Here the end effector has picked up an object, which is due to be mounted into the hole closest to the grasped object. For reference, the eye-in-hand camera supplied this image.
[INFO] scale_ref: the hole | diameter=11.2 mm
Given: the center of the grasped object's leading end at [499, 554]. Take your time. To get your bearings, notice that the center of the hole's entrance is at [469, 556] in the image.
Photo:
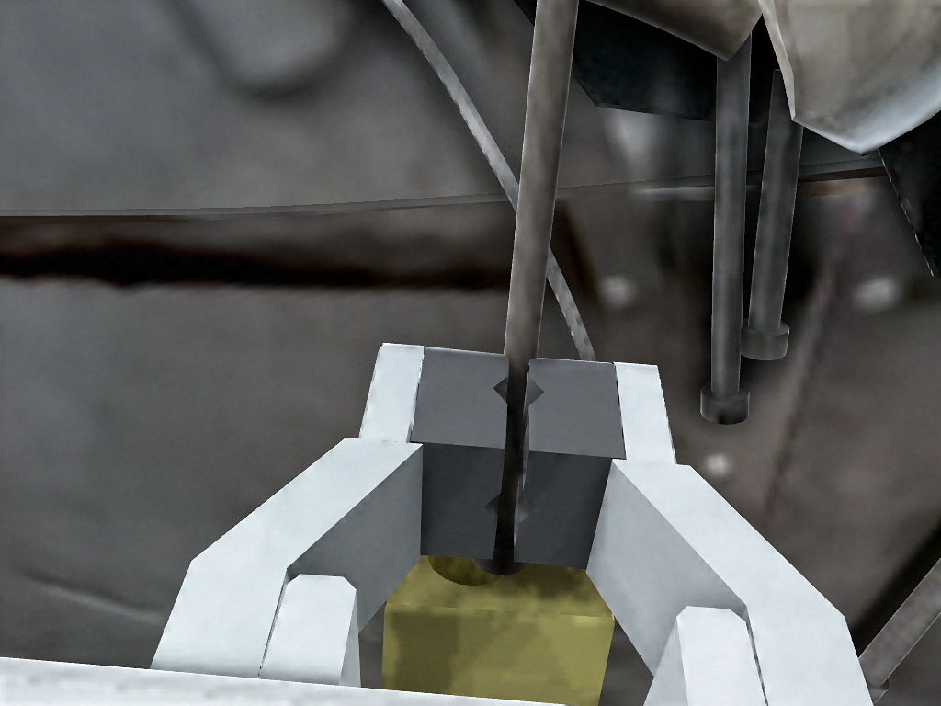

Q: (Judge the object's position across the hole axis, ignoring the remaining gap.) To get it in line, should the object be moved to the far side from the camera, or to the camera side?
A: To the far side from the camera, 3.2 mm.
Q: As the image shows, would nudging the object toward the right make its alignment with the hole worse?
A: Yes
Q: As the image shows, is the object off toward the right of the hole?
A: Yes
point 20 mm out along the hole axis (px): [482, 429]
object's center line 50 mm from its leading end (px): [540, 173]
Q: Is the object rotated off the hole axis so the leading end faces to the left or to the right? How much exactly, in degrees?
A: right, 0.4 degrees
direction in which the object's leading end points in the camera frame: [-0.07, 0.88, 0.47]
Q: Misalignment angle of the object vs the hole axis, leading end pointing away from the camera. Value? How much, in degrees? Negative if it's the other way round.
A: 1.3
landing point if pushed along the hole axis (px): [496, 575]
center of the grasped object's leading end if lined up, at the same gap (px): [471, 535]
